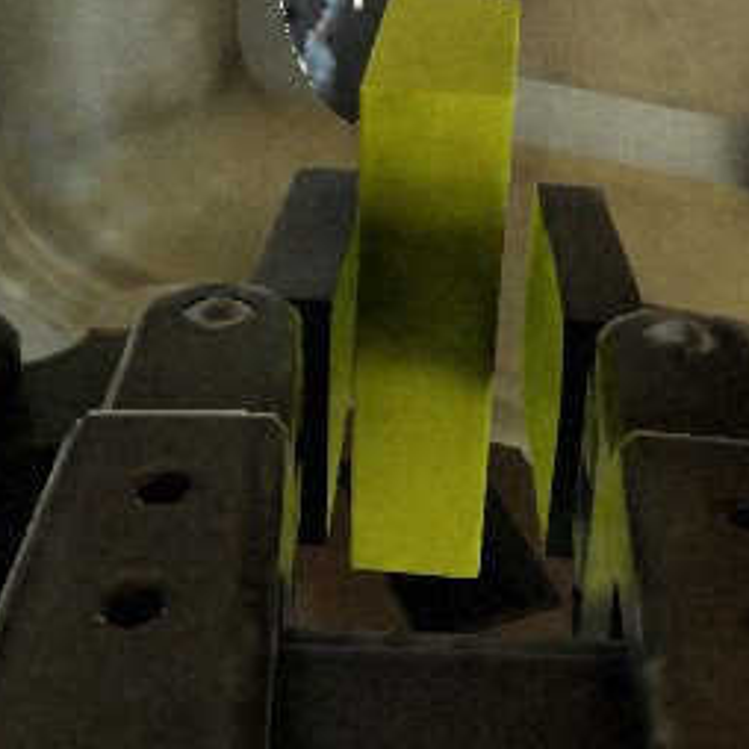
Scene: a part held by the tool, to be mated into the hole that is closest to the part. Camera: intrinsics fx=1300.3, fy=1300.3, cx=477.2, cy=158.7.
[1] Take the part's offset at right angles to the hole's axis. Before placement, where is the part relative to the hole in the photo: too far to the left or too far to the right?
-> It's too far to the left.
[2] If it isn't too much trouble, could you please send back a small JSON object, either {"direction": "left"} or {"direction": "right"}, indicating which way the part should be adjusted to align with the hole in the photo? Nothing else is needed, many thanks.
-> {"direction": "right"}
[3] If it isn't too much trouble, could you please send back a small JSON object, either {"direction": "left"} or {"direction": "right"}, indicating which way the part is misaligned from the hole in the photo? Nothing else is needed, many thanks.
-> {"direction": "left"}
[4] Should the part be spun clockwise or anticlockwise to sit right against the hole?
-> anticlockwise
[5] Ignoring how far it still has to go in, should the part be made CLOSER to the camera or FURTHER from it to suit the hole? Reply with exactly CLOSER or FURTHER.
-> FURTHER
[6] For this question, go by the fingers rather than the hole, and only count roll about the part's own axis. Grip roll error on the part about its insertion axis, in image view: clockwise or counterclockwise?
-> clockwise
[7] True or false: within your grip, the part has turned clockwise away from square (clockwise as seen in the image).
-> True
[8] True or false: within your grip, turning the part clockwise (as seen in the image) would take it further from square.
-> True
